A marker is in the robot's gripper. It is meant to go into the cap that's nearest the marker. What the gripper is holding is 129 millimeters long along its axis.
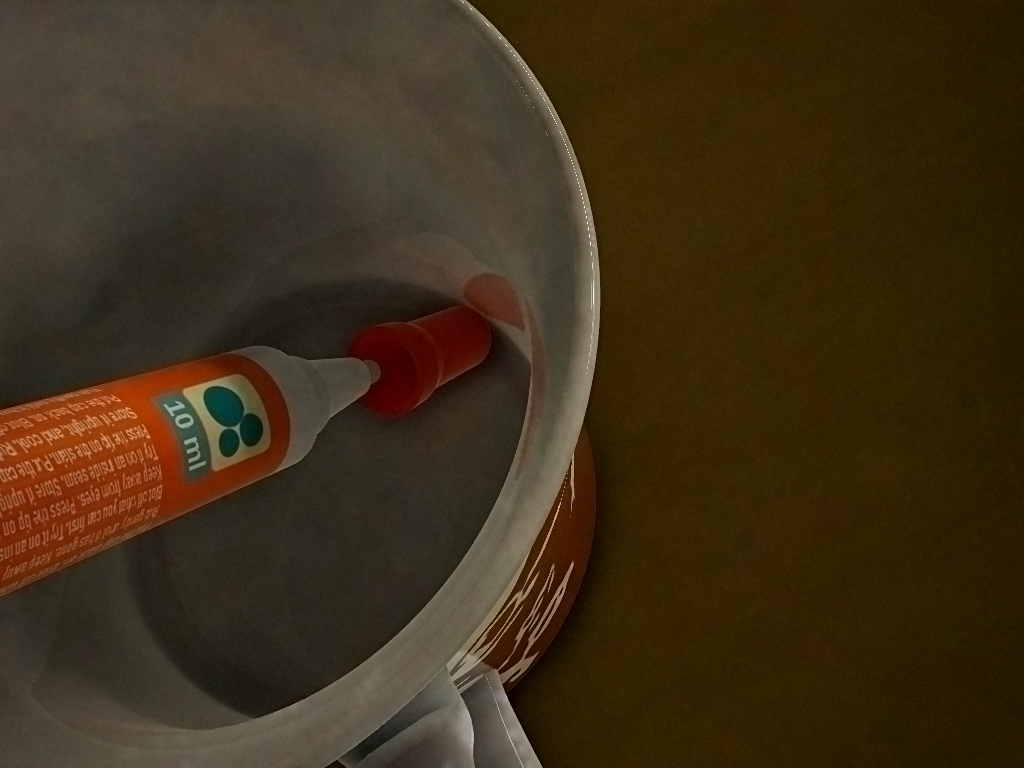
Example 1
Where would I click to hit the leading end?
(373, 370)
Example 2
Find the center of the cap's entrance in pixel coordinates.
(383, 372)
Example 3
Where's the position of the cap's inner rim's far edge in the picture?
(355, 384)
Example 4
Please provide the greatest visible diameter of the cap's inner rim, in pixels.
78 px
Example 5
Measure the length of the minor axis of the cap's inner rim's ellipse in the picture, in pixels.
62 px
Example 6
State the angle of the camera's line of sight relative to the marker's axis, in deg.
36.1°
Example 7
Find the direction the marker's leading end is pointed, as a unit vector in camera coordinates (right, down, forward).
[0.42, -0.21, 0.88]
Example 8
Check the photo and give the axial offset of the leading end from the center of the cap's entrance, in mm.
4.4 mm
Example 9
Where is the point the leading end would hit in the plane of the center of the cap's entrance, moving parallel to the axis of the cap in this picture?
(389, 363)
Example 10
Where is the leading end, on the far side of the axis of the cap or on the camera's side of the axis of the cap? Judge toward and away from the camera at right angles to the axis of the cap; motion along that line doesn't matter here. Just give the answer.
Camera's side
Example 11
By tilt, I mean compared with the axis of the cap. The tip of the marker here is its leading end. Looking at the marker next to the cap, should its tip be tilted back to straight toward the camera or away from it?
Its tip should be tilted back toward the camera.
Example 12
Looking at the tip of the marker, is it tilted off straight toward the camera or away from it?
Away
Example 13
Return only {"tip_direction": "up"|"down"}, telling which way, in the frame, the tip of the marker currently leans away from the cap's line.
{"tip_direction": "down"}
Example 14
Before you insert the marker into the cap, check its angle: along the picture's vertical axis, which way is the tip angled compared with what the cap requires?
Down
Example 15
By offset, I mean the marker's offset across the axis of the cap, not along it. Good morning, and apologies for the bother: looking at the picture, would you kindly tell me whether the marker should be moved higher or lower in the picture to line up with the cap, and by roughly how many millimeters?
Lower, by 0.9 mm
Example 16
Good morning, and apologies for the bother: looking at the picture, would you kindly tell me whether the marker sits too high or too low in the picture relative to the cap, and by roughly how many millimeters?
Too high, by 0.9 mm
